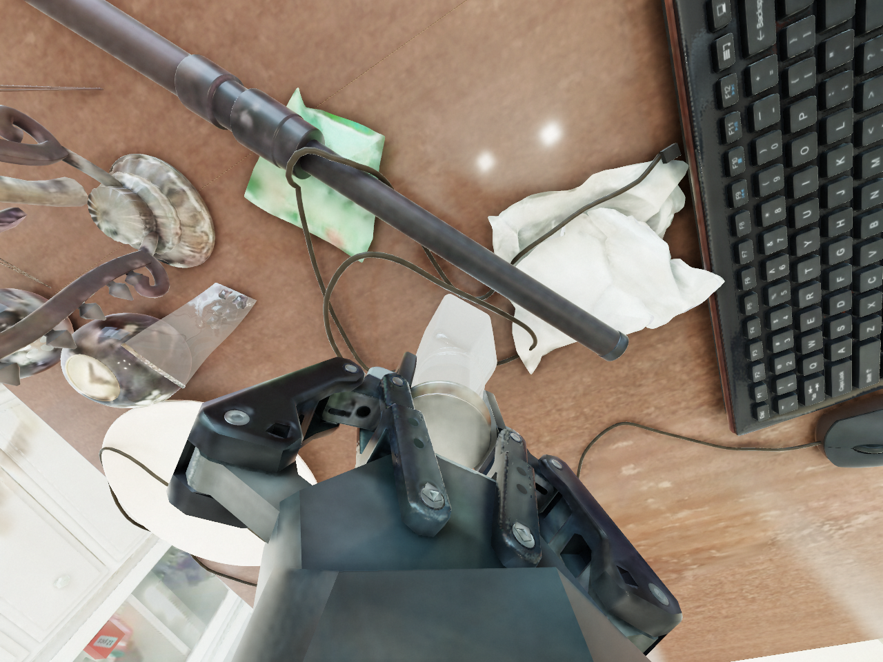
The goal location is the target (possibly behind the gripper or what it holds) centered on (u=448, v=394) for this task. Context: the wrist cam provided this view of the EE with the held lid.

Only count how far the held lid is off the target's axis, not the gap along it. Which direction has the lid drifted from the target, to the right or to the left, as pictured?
It has drifted to the left.
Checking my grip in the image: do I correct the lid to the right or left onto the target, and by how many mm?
Right, 2 mm
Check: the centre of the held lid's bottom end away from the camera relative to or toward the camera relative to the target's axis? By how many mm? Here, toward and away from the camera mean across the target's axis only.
0 mm
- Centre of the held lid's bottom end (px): (440, 422)
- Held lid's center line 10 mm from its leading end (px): (439, 437)
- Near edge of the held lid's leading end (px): (445, 379)
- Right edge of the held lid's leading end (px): (490, 428)
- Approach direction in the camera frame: [0.07, -0.37, 0.92]
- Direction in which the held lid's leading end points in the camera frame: [0.05, -0.35, 0.94]
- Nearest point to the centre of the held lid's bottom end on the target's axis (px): (445, 423)
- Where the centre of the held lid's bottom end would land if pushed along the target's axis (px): (444, 393)
